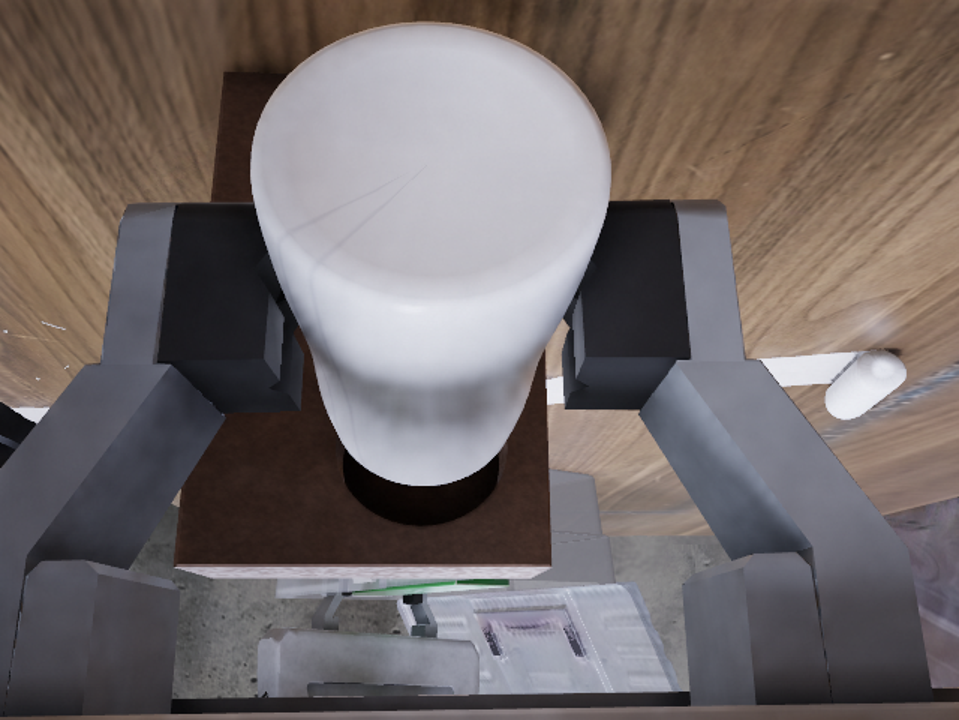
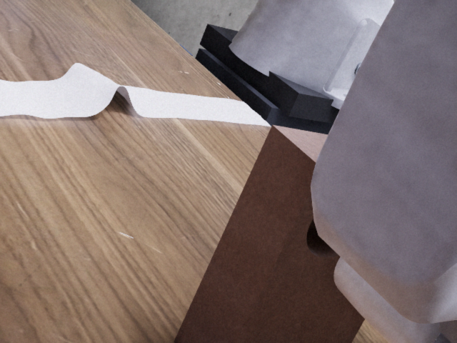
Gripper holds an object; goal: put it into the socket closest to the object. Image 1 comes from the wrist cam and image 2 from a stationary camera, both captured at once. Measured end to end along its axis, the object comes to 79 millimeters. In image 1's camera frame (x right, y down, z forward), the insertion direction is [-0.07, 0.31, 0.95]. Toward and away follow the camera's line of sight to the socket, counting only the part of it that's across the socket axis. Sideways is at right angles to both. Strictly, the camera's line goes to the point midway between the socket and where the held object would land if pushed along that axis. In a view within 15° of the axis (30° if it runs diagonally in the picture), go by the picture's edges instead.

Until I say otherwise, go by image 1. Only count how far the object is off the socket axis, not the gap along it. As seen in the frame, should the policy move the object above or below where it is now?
Below

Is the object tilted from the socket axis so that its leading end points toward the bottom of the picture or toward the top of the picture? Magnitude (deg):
down, 1°

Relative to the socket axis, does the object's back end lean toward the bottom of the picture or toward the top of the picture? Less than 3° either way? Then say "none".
none
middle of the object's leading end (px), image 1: (424, 404)
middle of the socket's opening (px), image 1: (422, 446)
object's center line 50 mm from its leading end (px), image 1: (428, 289)
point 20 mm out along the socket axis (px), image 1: (423, 420)
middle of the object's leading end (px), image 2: (367, 260)
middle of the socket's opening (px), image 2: (341, 225)
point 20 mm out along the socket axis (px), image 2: (375, 256)
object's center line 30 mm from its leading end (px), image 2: (422, 314)
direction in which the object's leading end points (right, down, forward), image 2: [-0.49, -0.52, 0.70]
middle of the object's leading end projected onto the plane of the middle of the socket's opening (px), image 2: (337, 232)
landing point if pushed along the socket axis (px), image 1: (423, 428)
